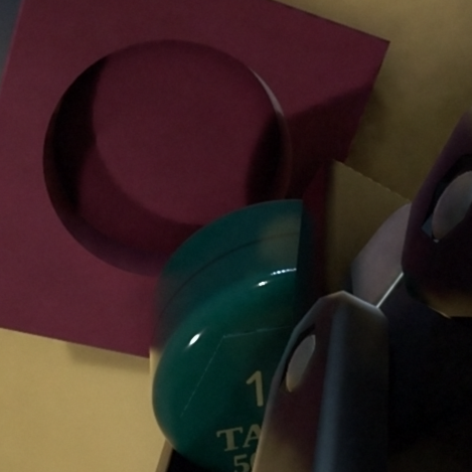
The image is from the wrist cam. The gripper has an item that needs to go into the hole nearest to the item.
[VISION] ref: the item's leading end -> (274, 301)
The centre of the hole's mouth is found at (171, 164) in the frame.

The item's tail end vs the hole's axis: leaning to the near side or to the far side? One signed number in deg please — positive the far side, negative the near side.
14

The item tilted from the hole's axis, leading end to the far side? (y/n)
No

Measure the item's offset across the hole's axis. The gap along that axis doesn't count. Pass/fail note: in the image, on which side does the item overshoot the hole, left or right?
Right

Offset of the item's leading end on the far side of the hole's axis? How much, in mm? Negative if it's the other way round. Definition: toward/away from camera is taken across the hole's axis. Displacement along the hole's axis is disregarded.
22

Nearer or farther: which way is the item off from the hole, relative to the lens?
Farther
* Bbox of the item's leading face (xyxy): [148, 196, 391, 389]
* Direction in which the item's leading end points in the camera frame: [-0.19, -0.46, 0.87]
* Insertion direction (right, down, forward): [-0.16, -0.24, 0.96]
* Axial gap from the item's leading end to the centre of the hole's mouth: 15 mm
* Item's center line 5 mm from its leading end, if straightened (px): (280, 317)
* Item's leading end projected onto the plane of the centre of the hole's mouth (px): (259, 262)
